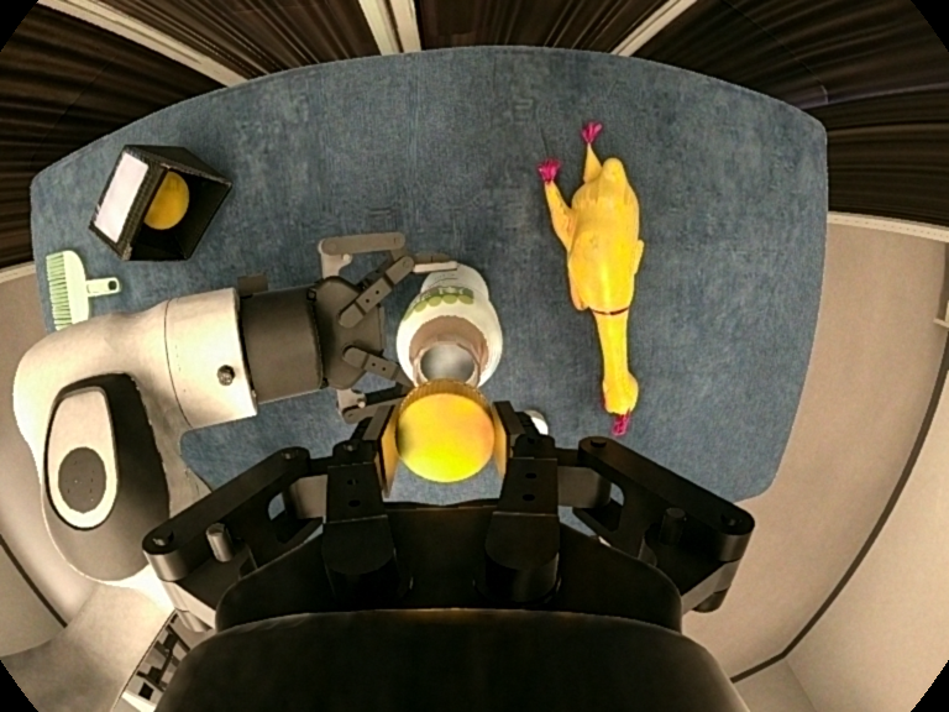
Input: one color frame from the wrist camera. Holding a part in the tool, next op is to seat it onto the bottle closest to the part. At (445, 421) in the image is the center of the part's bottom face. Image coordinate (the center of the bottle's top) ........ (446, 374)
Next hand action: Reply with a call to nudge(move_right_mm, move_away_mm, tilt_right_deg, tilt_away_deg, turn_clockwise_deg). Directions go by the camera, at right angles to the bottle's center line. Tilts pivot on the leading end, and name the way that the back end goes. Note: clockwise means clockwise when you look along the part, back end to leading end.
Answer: nudge(-0.3, -8.7, 0, 3, 0)
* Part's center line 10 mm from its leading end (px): (445, 432)
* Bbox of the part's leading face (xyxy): [398, 377, 492, 461]
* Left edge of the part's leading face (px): (398, 420)
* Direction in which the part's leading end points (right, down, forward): [-0.06, -0.27, 0.96]
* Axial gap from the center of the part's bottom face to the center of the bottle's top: 32.0 mm
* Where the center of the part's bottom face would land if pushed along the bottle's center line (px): (446, 390)
